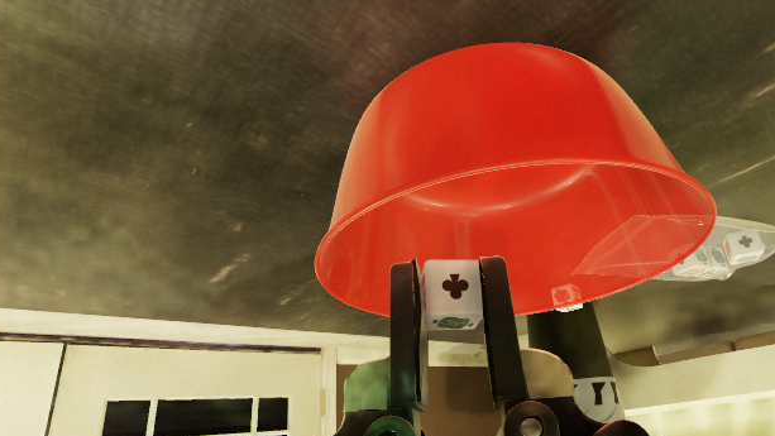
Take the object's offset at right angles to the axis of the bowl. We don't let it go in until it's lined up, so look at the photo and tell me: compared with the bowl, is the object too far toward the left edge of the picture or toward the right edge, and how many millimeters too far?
Toward the left edge, 19 mm

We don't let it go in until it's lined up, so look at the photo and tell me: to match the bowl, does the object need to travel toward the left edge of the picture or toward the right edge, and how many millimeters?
Toward the right edge, 19 mm

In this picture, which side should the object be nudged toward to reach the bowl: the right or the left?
It should be nudged toward the right.

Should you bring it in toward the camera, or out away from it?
Out away from it

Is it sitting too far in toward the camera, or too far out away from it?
Too far in toward the camera

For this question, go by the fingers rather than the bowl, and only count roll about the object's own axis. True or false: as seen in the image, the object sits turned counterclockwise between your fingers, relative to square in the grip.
False
